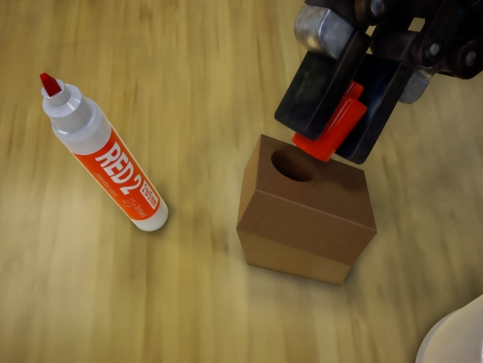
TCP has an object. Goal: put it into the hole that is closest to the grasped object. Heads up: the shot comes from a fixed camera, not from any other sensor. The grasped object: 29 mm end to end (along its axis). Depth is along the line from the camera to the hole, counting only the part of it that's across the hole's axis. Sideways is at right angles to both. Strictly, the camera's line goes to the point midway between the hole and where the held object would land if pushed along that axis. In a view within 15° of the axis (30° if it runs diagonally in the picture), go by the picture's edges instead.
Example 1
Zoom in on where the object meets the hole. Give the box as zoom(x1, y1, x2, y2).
zoom(200, 30, 400, 230)
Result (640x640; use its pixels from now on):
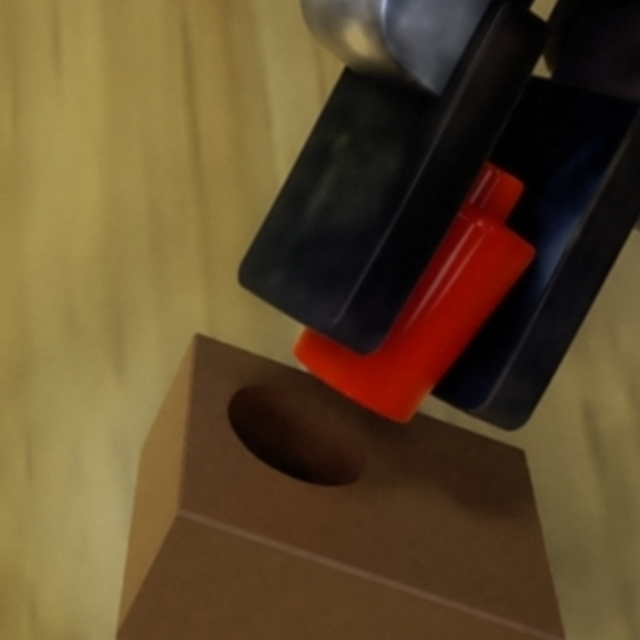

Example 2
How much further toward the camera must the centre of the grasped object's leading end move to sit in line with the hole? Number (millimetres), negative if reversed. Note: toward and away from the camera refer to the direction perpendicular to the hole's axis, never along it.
-0.4

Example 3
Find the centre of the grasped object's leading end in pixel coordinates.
(349, 386)

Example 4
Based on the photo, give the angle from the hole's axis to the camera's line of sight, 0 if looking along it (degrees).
58°

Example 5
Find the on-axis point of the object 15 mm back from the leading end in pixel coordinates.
(422, 272)

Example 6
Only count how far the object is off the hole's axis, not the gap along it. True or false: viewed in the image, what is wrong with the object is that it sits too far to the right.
True

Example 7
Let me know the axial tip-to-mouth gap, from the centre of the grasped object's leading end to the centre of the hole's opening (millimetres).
9.1 mm

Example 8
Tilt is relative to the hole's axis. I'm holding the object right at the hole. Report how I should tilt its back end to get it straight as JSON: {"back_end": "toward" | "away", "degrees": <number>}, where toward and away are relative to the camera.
{"back_end": "toward", "degrees": 20}

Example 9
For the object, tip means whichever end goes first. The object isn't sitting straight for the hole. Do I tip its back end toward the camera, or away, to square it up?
Toward

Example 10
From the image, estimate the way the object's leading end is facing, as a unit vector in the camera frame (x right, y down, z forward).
[-0.49, 0.82, 0.28]

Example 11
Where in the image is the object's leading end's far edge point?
(352, 376)

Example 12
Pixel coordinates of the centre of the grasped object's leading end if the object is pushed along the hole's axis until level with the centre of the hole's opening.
(316, 446)

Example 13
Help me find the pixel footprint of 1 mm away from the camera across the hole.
4.5

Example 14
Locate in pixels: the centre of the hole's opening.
(297, 434)

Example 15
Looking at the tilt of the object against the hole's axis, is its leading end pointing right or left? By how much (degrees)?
Left, 4°

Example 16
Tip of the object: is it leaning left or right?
Left.
